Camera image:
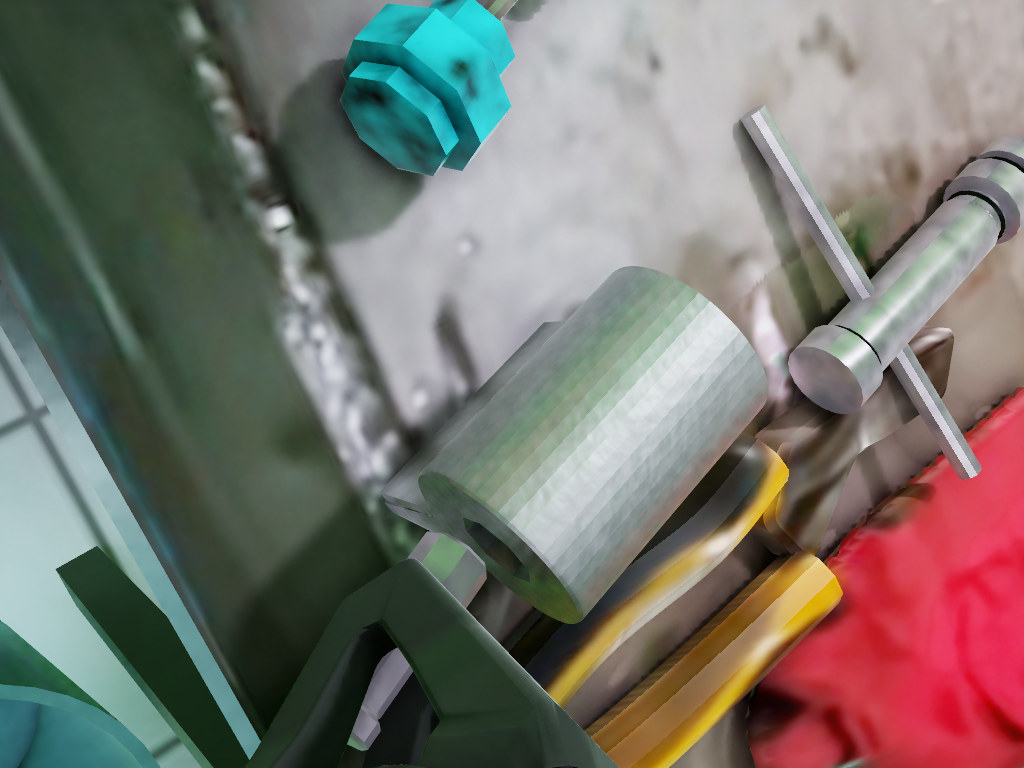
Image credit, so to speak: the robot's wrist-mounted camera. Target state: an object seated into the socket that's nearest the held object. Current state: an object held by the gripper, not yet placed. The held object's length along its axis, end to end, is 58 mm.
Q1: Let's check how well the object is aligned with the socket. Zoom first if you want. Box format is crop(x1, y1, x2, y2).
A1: crop(220, 390, 530, 700)
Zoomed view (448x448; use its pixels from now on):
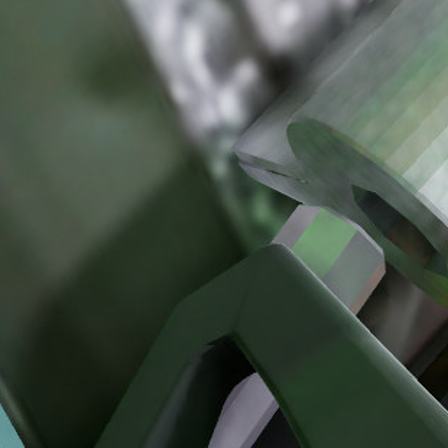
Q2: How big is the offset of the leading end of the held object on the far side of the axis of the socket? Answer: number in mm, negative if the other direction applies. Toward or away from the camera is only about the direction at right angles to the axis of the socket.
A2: 4
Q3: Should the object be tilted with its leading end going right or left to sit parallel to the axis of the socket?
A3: right
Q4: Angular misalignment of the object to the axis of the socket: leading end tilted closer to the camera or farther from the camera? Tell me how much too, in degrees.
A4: 6° farther
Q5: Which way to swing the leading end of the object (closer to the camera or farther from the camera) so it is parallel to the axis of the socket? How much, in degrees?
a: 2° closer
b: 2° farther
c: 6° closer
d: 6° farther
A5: c
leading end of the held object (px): [345, 234]
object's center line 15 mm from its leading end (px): [267, 342]
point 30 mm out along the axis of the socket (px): [209, 441]
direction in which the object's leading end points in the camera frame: [0.54, -0.72, 0.43]
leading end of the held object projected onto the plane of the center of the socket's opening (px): [366, 211]
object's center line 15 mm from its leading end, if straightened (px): [253, 334]
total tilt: 9°
